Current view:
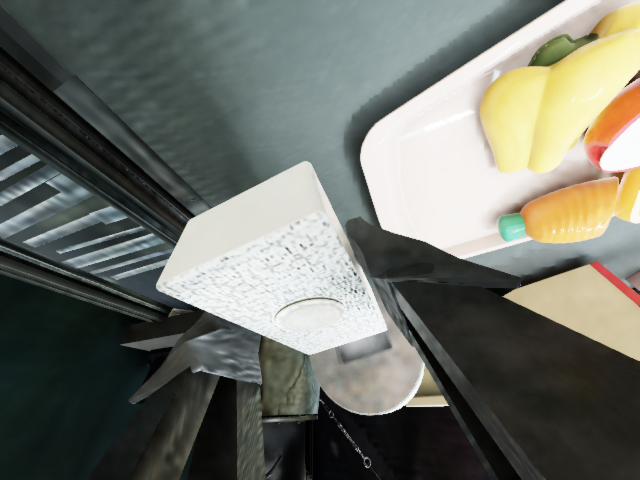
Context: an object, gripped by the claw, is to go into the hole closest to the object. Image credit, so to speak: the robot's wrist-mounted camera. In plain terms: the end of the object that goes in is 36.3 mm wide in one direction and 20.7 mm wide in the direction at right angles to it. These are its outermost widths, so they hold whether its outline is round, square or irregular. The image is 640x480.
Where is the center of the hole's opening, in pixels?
(359, 338)
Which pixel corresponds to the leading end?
(341, 319)
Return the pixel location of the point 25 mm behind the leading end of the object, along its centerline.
(320, 298)
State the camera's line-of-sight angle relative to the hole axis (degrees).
19°
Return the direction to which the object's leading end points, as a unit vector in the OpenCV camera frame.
[0.39, 0.61, 0.69]
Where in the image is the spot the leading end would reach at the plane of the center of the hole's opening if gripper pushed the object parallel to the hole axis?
(371, 349)
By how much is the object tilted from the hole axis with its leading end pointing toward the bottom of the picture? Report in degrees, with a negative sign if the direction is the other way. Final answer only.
0
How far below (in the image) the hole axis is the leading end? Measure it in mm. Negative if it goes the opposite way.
8
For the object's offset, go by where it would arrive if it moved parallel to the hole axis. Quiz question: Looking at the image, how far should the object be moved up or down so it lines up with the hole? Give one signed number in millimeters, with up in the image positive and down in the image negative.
+8 mm
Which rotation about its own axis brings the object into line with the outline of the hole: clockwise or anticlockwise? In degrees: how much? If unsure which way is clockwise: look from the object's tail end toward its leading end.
anticlockwise, 1°
